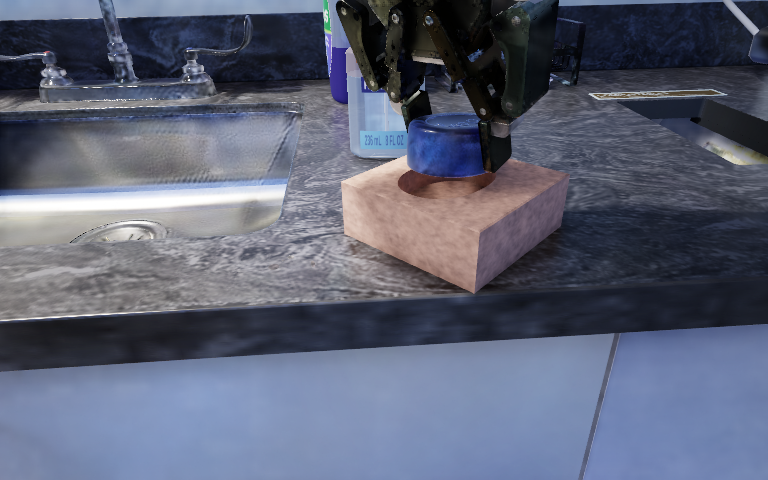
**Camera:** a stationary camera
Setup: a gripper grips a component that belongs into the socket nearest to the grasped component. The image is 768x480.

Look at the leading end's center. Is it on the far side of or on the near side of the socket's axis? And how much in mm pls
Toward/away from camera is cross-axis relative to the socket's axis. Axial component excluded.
Near side, 4 mm
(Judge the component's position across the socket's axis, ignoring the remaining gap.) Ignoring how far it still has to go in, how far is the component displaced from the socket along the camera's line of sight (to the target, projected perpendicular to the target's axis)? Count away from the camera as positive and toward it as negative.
-4 mm
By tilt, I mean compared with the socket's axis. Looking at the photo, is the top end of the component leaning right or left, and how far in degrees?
Right, 3°
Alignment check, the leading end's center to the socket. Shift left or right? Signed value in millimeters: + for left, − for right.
4
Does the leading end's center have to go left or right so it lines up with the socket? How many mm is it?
Left, 4 mm
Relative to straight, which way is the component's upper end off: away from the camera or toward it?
Its upper end is off away from the camera.
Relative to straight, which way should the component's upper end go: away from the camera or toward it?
Its upper end should go toward the camera.
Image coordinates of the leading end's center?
(454, 164)
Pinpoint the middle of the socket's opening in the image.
(447, 177)
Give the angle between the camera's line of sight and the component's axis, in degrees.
75°
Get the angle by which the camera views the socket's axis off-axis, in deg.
68°
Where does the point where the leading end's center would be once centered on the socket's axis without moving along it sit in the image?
(448, 162)
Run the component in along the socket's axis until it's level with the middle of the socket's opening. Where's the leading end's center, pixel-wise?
(453, 179)
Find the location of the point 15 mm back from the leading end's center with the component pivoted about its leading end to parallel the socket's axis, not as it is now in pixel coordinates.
(456, 142)
